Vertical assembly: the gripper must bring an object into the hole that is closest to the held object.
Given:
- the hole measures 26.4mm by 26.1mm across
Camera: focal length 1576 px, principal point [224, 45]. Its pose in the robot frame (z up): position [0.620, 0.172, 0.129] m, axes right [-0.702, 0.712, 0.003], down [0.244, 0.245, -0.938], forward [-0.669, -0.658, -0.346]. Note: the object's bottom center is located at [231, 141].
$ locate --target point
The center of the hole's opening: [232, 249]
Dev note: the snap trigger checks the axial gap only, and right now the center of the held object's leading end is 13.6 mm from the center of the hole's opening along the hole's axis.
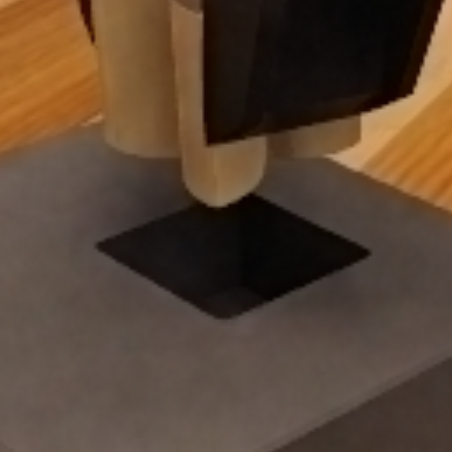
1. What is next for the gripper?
Swing the object's back end 4° to the right and 5° away from the viewer, pivoting on its bottom. Twist it 3° anticlockwise, as seen from its back end. Move the object 3.5 mm toward the viewer. Then guide it straight in.

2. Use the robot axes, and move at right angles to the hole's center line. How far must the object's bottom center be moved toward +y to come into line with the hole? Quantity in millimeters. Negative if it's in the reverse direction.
+2.5

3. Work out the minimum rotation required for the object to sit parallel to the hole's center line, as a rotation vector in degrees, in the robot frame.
[1, -6, 0]

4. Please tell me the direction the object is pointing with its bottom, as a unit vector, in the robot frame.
[-0.11, -0.02, -0.99]

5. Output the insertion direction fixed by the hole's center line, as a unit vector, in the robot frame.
[0.00, 0.00, -1.00]

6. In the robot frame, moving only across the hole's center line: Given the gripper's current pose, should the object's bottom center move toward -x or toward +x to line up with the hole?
+x
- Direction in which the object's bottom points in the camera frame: [0.06, 0.90, 0.43]
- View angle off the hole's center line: 62°
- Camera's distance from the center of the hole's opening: 20.4 cm
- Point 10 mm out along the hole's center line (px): [232, 178]
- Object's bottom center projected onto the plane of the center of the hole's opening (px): [231, 236]
